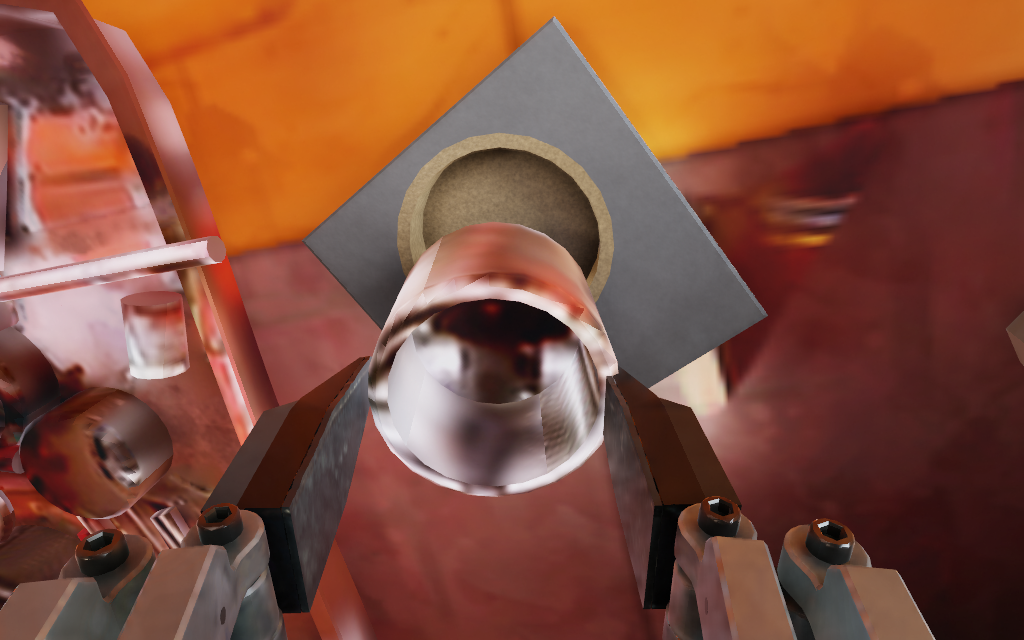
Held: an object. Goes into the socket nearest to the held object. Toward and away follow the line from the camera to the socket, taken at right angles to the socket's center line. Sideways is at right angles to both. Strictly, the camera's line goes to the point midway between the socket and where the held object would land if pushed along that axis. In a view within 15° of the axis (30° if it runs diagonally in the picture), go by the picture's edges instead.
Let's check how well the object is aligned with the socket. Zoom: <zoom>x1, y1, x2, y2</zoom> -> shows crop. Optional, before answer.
<zoom>290, 20, 760, 490</zoom>
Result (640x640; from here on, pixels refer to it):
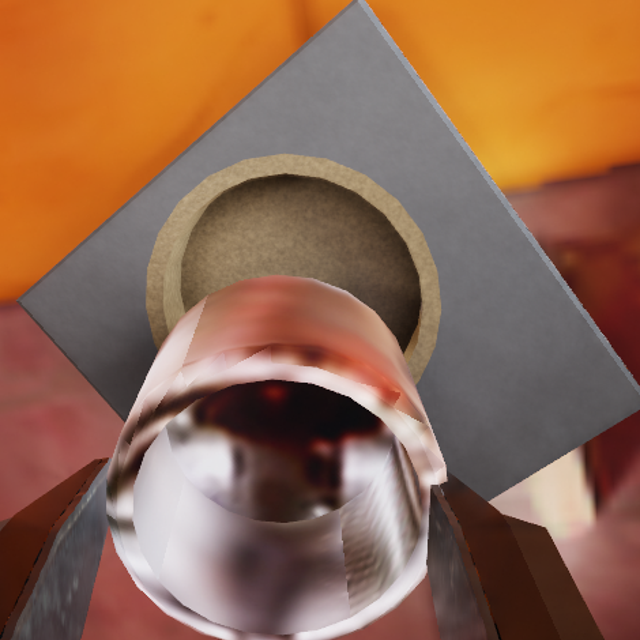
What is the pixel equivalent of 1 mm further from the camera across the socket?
4.6
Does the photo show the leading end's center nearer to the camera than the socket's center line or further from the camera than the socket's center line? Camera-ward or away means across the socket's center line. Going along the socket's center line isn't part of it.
further
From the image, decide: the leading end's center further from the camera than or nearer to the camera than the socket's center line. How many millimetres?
15.2 mm further
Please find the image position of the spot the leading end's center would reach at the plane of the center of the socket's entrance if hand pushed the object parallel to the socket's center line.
(290,383)
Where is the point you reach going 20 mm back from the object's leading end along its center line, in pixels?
(280,445)
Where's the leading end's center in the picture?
(281,403)
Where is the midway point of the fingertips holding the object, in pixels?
(264,471)
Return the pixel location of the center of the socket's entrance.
(290,308)
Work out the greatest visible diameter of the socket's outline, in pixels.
264
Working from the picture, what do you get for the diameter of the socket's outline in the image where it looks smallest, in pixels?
250
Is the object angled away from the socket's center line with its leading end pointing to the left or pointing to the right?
left
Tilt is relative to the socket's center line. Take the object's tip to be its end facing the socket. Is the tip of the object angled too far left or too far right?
Too far left
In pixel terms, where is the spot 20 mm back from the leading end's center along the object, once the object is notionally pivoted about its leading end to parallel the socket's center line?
(264,444)
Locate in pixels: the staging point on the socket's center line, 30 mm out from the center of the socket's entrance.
(265,352)
